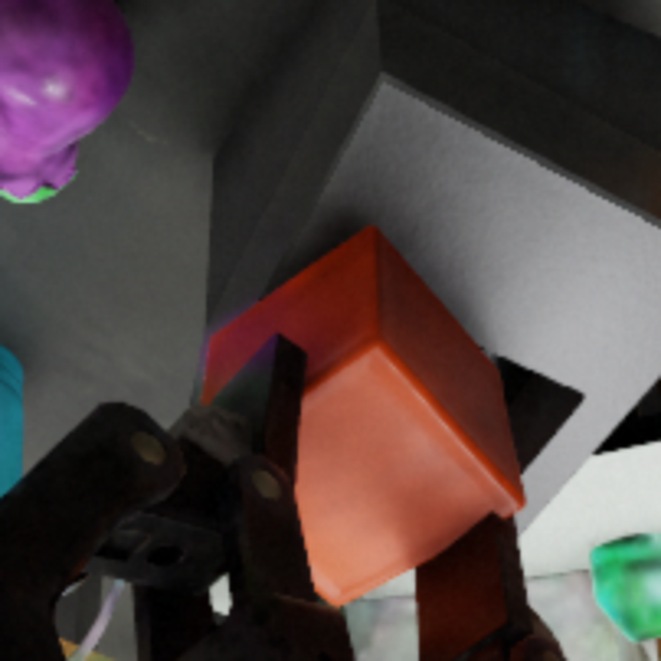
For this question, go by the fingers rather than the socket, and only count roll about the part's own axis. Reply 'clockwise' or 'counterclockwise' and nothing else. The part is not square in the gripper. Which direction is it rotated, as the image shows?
clockwise
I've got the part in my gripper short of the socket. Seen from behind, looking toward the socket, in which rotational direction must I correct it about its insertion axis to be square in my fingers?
Counter-clockwise
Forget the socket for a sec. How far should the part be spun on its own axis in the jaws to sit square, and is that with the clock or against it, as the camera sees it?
11.7 degrees against the clock
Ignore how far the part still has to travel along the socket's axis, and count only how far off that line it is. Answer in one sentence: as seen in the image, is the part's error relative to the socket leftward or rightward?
Its error is leftward.
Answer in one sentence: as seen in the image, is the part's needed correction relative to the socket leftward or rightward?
Its needed correction is rightward.
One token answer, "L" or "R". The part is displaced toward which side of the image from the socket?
L
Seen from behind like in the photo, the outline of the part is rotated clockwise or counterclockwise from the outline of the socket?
clockwise
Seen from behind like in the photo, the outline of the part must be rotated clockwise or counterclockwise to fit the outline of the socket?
counterclockwise
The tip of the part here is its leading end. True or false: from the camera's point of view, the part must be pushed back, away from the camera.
True
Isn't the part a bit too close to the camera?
Yes
